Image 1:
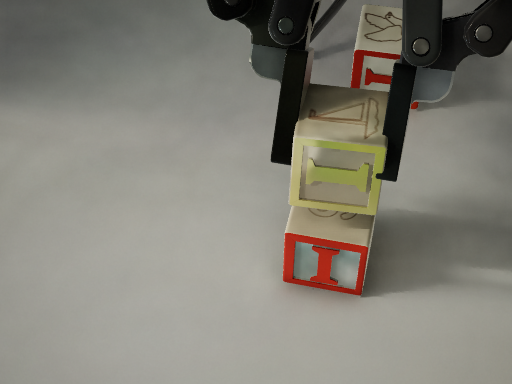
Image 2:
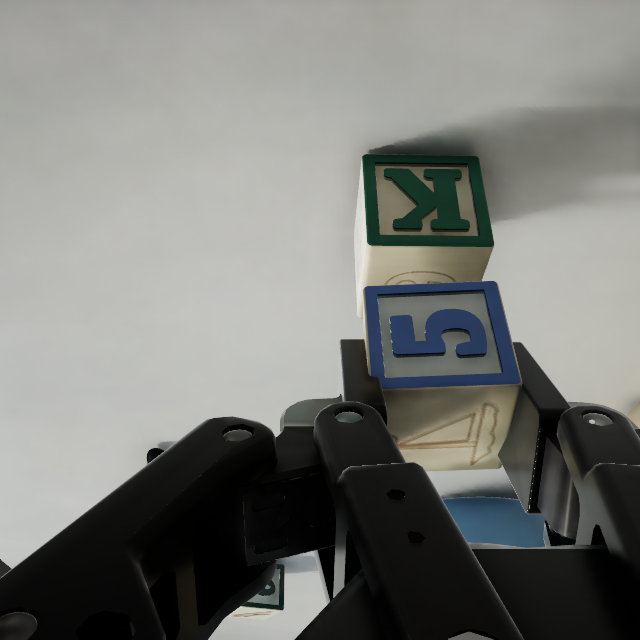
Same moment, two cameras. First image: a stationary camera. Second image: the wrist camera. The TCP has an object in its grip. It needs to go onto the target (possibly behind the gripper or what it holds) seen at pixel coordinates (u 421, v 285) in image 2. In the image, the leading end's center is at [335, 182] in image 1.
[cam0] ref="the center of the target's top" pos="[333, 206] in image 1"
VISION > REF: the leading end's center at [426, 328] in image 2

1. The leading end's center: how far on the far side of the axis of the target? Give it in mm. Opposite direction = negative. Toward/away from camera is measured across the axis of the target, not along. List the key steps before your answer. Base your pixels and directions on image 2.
Image 2: leading end at [426, 328], target at [421, 285]
Image 1: leading end at [335, 182], target at [333, 206]
Let g be the gap along the axis, d the offset away from image 2's camera, and s the offset to the right in image 2
s ≈ -0.1 mm
In image 2 it looks 10.2 mm out along the axis: 0.81 g + 0.58 d = 10.2
In image 1 it looks 8.5 mm out along the axis: 0.64 g - 0.76 d + 0.09 s = 8.5
Solving: g = 12.9 mm, d = -0.4 mm
Answer: -0.4
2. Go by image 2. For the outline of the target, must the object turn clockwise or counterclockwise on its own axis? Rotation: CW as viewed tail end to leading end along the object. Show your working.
Across its leading end, its midline runs from [362, 331] to [489, 326]
Matched to the target, that would run from [363, 328] to [488, 329]
So it's rolled about 4° counterclockwise
Answer: Clockwise
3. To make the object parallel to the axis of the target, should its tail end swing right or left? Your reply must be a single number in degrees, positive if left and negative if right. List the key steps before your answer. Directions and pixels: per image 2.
Leading end at [426, 328]
20 mm back along its center line: [435, 397]
If it were straight, that would be at [434, 405]
The difference has a component of 2.6 px right
At about 4.62 px/mm, that's 2.6 / 4.62 = 0.6 mm
Its tail end leans asin(0.6 / 20) = 2° that way, so its leading end points left
Answer: 2
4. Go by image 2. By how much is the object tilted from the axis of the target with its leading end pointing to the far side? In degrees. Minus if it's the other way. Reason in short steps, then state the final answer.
If it were straight, the object would be seen about 58° from end-on
It's seen about 49° from end-on
Its tail end leans 58 - 49 = 9° to the near side, so its leading end points to the far side
Answer: 9
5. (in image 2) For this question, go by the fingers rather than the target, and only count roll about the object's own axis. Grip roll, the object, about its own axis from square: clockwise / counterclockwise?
Counterclockwise
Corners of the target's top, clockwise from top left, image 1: [300, 168], [381, 181], [369, 247], [283, 232]
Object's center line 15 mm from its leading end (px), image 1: [339, 147]
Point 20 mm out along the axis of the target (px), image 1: [337, 168]
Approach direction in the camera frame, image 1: [-0.01, 0.65, 0.76]
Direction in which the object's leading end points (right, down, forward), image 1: [-0.04, 0.76, 0.65]
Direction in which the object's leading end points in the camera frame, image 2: [-0.01, -0.74, 0.68]
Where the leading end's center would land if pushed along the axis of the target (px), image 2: [421, 285]
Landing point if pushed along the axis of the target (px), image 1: [333, 205]
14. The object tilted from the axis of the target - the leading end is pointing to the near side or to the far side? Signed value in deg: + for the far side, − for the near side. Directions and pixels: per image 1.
-9
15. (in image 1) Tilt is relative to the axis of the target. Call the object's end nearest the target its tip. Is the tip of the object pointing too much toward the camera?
Yes
